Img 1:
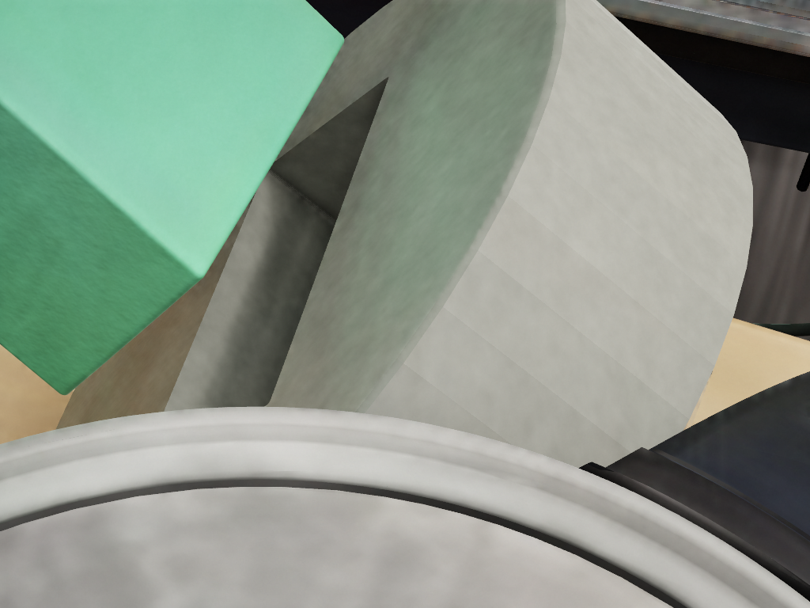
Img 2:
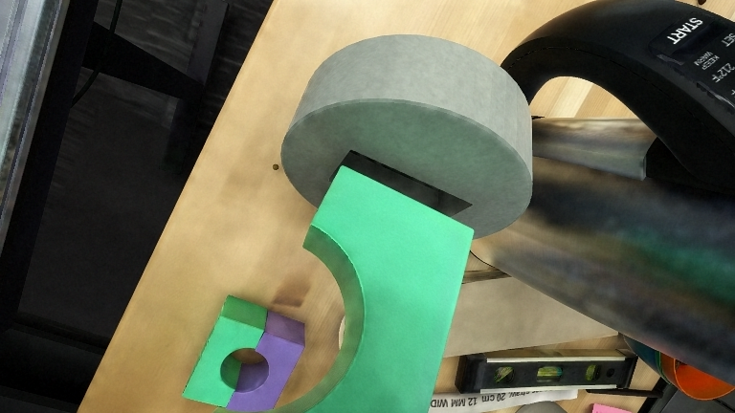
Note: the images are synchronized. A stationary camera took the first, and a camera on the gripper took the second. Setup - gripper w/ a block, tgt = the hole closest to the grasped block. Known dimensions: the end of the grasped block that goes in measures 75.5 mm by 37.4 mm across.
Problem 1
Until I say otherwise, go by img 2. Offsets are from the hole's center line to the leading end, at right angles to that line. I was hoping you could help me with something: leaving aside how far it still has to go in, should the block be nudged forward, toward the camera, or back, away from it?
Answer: back

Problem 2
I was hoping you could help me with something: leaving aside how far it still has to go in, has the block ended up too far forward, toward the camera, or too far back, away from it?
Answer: forward

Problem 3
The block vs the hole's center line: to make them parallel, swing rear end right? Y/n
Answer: Yes

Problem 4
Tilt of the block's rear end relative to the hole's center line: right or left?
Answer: Left

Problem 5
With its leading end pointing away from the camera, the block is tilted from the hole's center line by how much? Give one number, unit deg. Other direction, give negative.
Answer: +1

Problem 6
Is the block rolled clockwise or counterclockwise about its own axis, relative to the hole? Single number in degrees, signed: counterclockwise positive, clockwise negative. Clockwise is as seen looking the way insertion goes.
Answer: +8

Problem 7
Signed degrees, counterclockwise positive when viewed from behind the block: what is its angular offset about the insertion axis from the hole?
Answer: +8

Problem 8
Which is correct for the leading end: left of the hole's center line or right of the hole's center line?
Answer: Right

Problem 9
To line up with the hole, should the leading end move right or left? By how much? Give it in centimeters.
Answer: Left, 0.1 cm

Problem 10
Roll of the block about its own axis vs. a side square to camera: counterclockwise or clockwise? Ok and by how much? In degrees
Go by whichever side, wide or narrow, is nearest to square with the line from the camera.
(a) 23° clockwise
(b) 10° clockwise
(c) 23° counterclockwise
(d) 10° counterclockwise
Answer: b
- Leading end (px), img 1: (216, 208)
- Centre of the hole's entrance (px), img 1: (267, 271)
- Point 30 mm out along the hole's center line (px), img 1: (126, 165)
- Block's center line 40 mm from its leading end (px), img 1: (29, 41)
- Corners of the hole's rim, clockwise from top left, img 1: (265, 168), (391, 72), (269, 403), (132, 485)
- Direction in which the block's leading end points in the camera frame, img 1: [0.72, 0.65, 0.25]
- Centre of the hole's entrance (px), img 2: (398, 192)
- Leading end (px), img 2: (396, 210)
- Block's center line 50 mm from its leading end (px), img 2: (363, 295)
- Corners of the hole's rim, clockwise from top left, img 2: (350, 148), (473, 204), (435, 225), (327, 180)
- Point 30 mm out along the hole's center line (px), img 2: (388, 239)
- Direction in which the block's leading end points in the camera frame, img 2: [0.36, -0.81, 0.47]
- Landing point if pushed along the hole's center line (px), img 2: (401, 188)
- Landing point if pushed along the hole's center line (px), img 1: (283, 258)

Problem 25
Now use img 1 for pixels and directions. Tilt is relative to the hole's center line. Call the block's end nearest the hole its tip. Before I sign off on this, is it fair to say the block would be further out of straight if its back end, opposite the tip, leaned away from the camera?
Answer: Yes

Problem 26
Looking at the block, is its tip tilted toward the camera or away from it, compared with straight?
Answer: toward

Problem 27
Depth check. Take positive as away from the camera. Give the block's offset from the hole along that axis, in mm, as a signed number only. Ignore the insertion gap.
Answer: -3
